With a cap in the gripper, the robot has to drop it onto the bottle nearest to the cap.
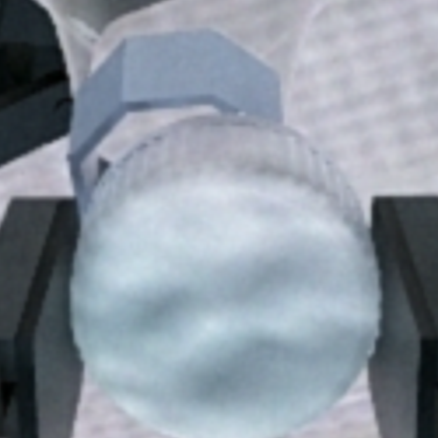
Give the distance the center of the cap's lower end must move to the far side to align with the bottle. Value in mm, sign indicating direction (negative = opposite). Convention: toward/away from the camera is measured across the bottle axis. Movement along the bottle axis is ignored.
-2.4
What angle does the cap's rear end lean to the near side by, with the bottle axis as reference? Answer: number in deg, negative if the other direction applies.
17
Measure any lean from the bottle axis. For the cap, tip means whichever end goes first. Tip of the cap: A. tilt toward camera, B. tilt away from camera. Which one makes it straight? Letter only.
A
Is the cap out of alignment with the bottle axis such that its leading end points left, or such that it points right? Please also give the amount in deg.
1° right
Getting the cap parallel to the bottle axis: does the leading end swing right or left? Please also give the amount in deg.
1° left
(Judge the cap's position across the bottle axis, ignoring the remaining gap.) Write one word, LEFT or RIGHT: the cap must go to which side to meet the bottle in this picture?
LEFT
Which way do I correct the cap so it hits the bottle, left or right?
left
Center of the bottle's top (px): (179, 185)
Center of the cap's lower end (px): (224, 248)
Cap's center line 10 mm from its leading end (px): (224, 286)
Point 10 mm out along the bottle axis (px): (179, 242)
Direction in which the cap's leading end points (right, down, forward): [0.07, -0.36, 0.93]
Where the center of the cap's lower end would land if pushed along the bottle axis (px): (223, 201)
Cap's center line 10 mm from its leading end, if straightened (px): (225, 310)
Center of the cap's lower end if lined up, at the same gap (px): (179, 231)
